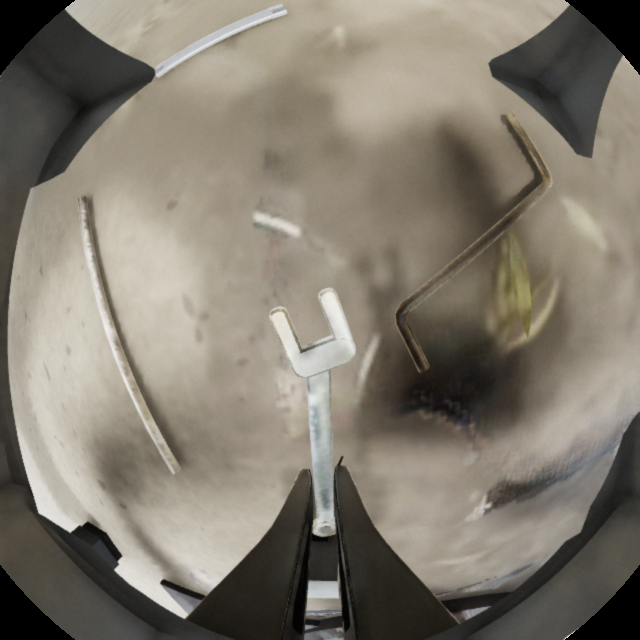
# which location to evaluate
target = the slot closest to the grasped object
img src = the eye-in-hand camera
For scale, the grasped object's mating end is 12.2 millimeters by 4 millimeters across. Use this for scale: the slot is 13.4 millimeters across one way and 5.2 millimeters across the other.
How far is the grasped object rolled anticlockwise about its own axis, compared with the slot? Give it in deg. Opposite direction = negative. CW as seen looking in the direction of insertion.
9

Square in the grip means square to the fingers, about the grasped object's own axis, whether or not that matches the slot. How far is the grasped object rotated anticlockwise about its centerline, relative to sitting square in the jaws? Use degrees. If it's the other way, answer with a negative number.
8

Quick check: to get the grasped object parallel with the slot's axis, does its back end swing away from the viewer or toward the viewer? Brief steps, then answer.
If it were straight, the grasped object would be seen about 28° from end-on
It's seen about 31° from end-on
Its back end leans 31 - 28 = 3° away from the viewer, so its leading end points toward the viewer
Answer: toward

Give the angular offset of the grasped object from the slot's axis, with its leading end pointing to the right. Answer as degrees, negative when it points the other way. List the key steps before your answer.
Leading end at [325, 533]
50 mm back along its center line: [322, 461]
If it were straight, that would be at [317, 467]
The difference has a component of 5.6 px to the right
At about 2.9 px/mm, that's 5.6 / 2.9 = 1.9 mm
Its back end leans asin(1.9 / 50) = 2° that way, so its leading end points to the left
Answer: -2
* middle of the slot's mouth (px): [313, 536]
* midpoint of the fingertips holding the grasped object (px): [323, 476]
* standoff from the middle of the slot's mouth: 3.7 mm
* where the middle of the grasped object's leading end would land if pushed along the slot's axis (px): [326, 536]
